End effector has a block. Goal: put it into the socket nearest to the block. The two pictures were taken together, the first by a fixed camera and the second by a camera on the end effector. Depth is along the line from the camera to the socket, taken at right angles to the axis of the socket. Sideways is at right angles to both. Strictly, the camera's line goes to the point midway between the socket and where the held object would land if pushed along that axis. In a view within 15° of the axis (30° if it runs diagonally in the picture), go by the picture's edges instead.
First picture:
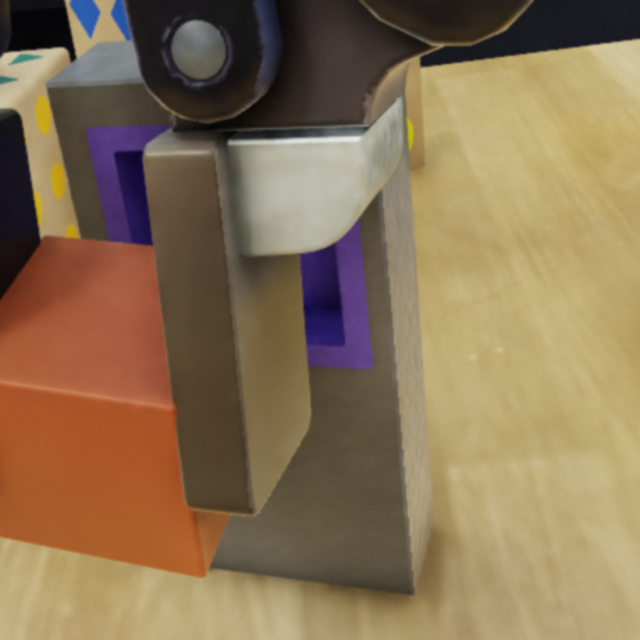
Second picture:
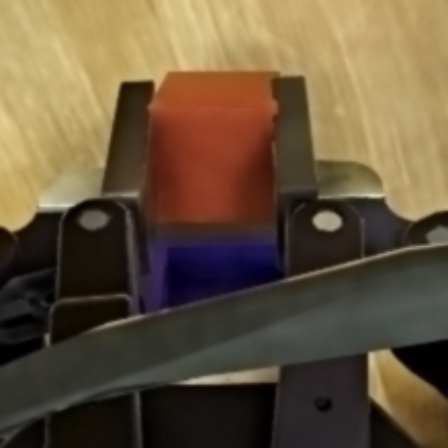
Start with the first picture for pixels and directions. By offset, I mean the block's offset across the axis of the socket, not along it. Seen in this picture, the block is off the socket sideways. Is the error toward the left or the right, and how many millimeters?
Toward the left, 1.7 mm

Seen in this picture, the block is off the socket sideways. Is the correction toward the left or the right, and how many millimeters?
Toward the right, 1.7 mm

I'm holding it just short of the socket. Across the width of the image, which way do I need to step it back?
To the right.

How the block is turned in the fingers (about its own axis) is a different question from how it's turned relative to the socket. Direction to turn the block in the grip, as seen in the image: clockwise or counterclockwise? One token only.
counterclockwise

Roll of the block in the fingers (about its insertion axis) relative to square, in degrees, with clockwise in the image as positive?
5°

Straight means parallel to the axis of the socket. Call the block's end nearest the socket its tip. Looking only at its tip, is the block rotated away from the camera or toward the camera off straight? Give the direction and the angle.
Toward the camera, 6°

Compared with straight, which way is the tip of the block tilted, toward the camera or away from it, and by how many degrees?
Toward the camera, 6°

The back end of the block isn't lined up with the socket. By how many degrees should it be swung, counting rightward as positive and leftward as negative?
-5°

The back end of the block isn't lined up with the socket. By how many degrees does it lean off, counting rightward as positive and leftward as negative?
+5°

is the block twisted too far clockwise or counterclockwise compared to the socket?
clockwise

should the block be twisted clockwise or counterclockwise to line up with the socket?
counterclockwise

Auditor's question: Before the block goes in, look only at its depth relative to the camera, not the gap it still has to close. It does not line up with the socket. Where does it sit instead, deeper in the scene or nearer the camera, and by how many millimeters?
Nearer the camera, 2.0 mm

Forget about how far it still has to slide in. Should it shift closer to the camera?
No
